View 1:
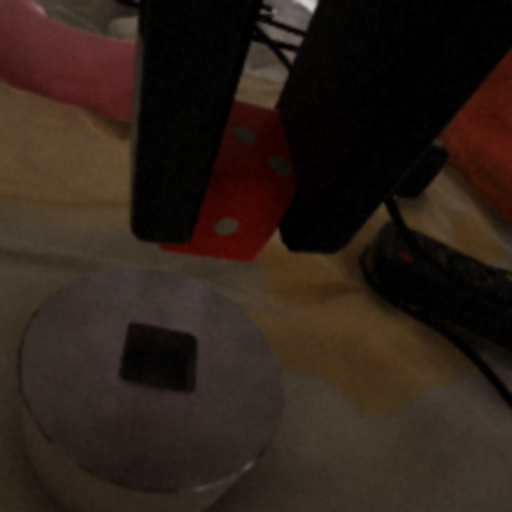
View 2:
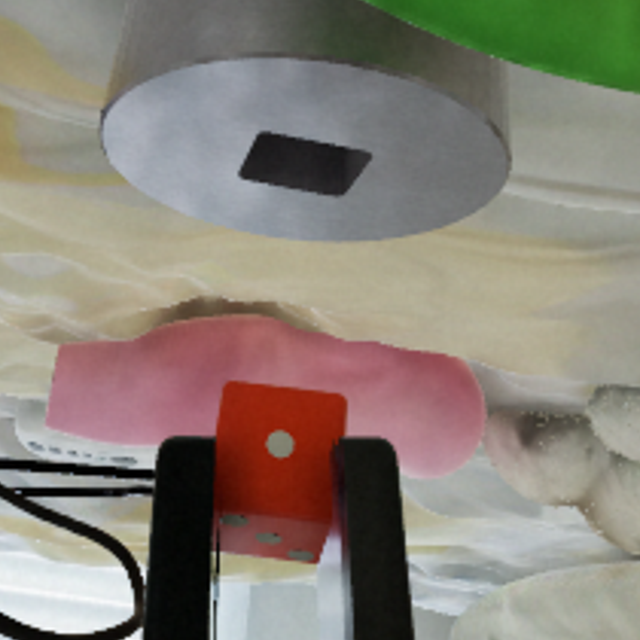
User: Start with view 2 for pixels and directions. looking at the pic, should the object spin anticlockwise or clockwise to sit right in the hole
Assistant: clockwise
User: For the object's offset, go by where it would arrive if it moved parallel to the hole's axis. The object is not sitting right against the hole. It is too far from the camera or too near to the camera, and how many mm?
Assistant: Too far from the camera, by 2.1 mm.
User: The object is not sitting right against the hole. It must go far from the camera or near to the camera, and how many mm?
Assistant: Near to the camera, by 2.1 mm.
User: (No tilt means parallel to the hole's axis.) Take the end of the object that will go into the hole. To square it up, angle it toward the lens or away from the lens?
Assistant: Toward the lens
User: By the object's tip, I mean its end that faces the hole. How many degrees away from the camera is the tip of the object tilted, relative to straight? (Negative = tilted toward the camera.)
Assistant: 14°
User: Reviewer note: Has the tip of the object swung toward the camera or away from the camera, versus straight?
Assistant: The tip has swung 14° away from the camera.
